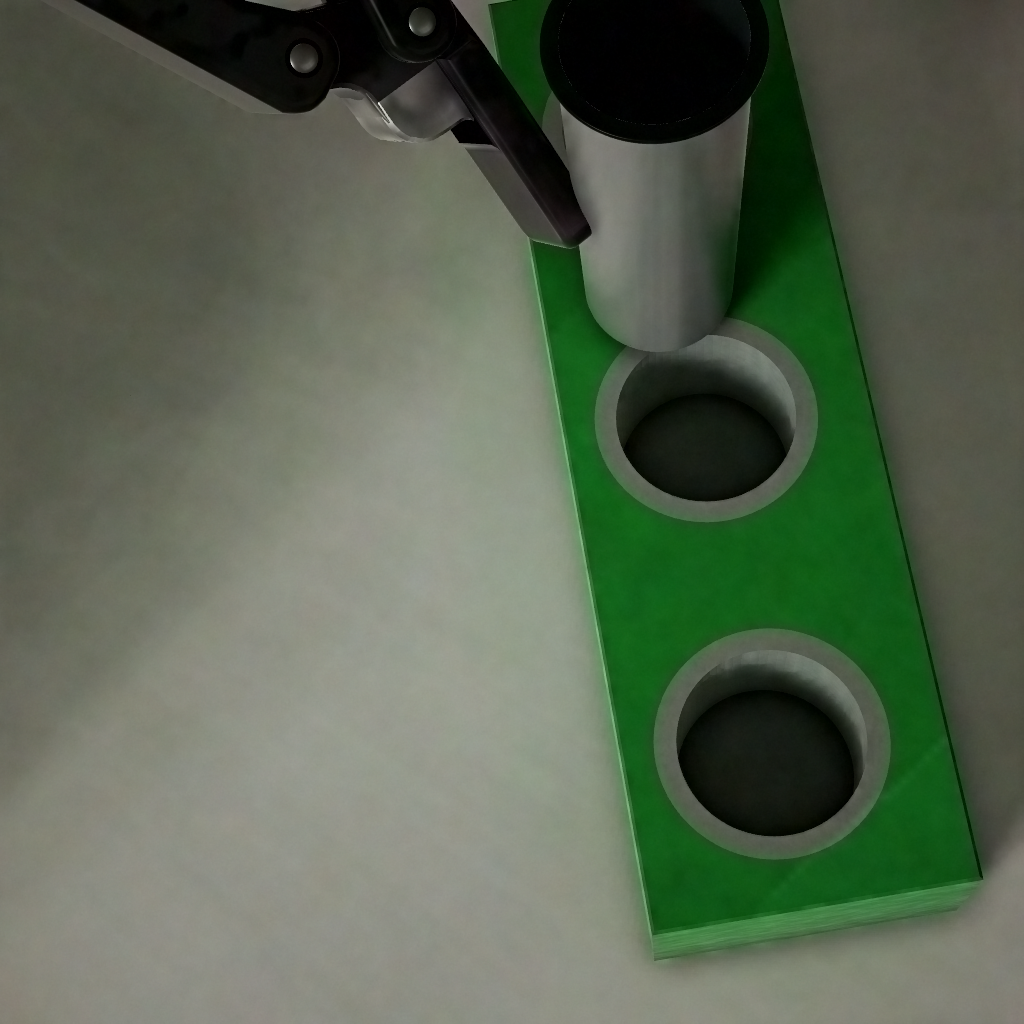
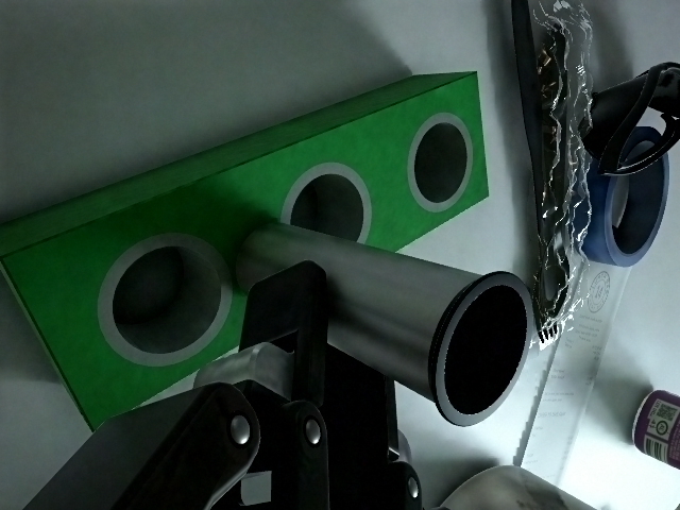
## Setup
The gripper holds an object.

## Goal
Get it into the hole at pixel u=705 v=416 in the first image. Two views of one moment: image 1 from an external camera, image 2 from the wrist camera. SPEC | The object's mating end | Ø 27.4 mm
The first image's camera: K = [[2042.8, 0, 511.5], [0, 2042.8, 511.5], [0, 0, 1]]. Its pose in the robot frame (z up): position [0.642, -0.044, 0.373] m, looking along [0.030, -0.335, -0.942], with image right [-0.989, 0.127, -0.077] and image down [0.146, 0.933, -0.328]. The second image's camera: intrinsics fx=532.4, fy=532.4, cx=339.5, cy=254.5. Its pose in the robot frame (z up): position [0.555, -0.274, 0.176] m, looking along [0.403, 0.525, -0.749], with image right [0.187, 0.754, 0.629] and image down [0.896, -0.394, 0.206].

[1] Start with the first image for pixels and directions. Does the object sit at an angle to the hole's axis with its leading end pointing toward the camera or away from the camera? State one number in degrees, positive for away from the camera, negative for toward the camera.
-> 0.2
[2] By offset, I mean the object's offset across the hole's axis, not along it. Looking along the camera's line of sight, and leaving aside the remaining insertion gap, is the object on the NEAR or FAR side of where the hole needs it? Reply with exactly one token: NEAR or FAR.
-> FAR
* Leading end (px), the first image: (658, 285)
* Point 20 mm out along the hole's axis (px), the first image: (707, 372)
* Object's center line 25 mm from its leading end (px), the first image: (657, 222)
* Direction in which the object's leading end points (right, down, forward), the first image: [0.08, 0.32, 0.94]
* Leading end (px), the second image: (272, 263)
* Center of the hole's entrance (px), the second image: (328, 220)
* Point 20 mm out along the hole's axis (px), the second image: (367, 230)
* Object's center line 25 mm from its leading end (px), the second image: (319, 282)
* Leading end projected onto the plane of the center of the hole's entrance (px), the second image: (269, 262)
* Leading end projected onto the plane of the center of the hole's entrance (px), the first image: (658, 289)
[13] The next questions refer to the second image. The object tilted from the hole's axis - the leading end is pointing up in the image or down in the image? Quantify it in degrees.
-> Down, 0.1 degrees
